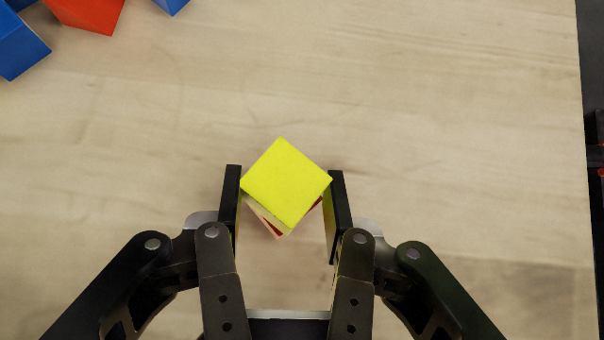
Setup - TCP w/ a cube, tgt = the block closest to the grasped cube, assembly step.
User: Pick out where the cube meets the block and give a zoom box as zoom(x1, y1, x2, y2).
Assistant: zoom(200, 140, 350, 290)
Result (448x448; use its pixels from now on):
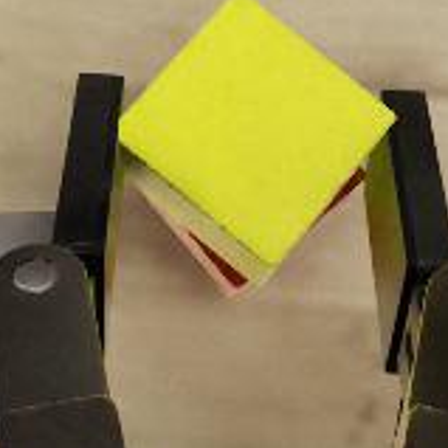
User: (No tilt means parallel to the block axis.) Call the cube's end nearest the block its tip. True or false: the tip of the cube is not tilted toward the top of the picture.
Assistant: True
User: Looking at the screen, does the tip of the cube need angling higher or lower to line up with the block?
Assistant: Higher
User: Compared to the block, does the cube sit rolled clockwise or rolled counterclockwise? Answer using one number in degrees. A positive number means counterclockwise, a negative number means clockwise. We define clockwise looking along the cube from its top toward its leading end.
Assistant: 10
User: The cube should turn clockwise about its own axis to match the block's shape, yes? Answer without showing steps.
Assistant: Yes
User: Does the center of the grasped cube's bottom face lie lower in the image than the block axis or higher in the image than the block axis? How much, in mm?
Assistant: Lower, 0.2 mm
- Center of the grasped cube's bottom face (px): (243, 163)
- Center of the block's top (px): (245, 163)
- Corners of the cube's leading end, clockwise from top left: (230, 43), (367, 156), (258, 289), (116, 170)
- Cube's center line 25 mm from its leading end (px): (253, 129)
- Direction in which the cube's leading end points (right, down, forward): [-0.10, 0.26, 0.96]
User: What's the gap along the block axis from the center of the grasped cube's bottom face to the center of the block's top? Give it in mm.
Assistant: Can't tell exactly from nearly end-on: about 0 to 6 mm. A look from the side would settle it.
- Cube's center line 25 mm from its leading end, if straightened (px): (252, 136)
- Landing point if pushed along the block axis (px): (243, 164)
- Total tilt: 2°
